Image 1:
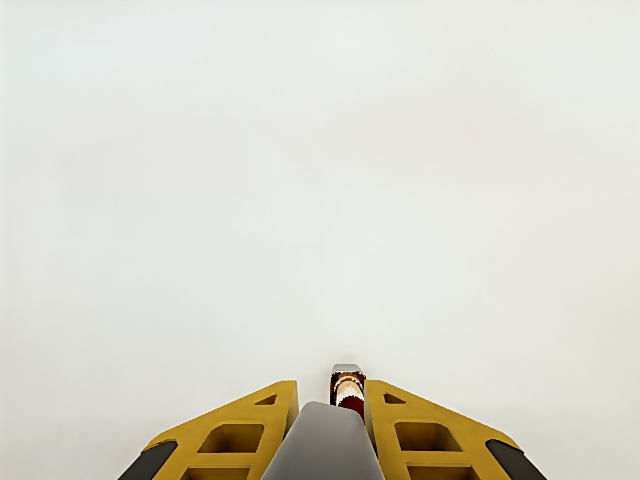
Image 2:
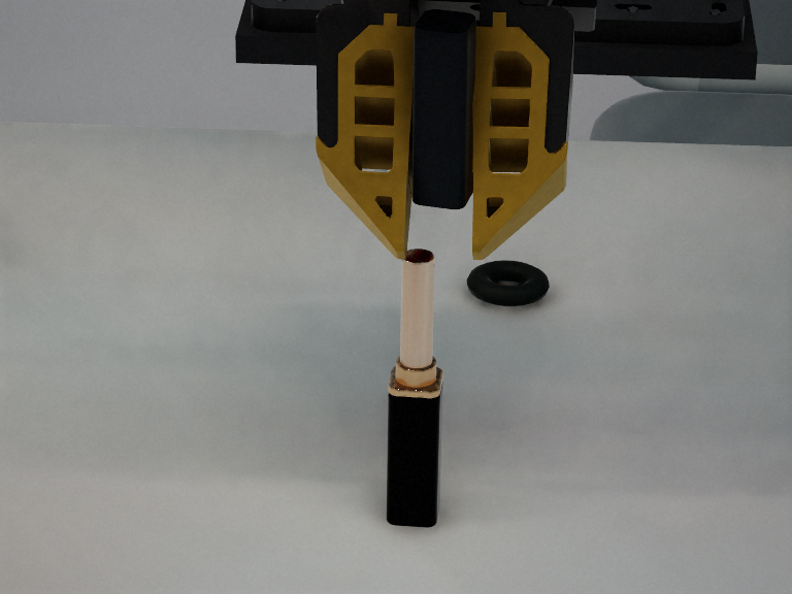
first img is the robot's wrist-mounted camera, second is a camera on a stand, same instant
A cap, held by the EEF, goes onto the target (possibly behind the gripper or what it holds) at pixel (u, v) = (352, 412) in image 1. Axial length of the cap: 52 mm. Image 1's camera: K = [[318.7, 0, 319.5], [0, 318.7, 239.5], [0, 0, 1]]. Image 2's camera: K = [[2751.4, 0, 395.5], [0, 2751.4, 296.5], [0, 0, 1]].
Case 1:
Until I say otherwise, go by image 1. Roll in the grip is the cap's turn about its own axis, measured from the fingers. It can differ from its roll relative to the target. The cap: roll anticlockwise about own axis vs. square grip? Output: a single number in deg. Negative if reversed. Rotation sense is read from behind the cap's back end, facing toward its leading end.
-11
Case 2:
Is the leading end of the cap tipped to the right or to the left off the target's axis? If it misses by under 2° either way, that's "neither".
neither
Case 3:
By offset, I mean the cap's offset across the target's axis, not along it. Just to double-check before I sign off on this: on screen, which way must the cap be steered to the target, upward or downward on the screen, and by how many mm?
Upward, 2.3 mm
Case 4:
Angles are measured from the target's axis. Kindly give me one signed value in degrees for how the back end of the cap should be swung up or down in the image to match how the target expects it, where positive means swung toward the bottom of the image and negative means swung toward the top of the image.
+2°
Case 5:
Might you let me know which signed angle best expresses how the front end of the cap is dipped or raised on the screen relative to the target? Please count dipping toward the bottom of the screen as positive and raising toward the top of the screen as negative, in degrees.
+2°
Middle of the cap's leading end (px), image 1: [328, 440]
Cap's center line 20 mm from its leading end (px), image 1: [325, 471]
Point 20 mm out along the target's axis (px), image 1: [355, 432]
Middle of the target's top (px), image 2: [418, 255]
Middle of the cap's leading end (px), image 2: [443, 195]
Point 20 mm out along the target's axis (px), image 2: [419, 190]
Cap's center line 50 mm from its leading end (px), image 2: [445, 27]
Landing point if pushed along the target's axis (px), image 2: [441, 253]
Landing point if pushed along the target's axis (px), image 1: [330, 421]
